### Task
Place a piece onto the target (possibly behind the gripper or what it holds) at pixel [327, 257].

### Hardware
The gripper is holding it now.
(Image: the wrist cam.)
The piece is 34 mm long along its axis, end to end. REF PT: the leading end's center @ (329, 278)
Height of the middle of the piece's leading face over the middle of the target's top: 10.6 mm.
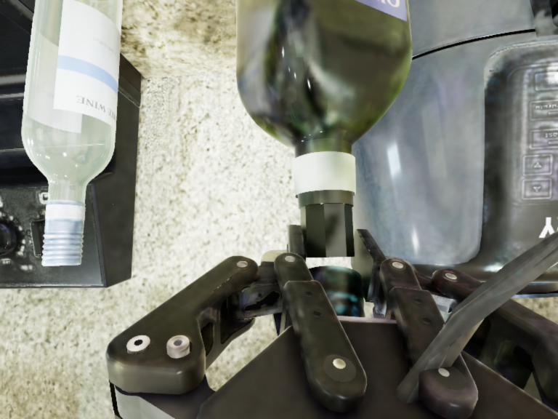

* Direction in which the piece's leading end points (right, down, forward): [0.05, -0.82, 0.57]

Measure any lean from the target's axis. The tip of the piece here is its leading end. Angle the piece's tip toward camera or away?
toward
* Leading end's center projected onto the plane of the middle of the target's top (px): (328, 257)

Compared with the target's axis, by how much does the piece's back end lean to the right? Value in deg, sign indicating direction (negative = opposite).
0

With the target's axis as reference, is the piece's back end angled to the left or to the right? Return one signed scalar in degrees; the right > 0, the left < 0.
0
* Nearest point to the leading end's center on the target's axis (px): (328, 278)
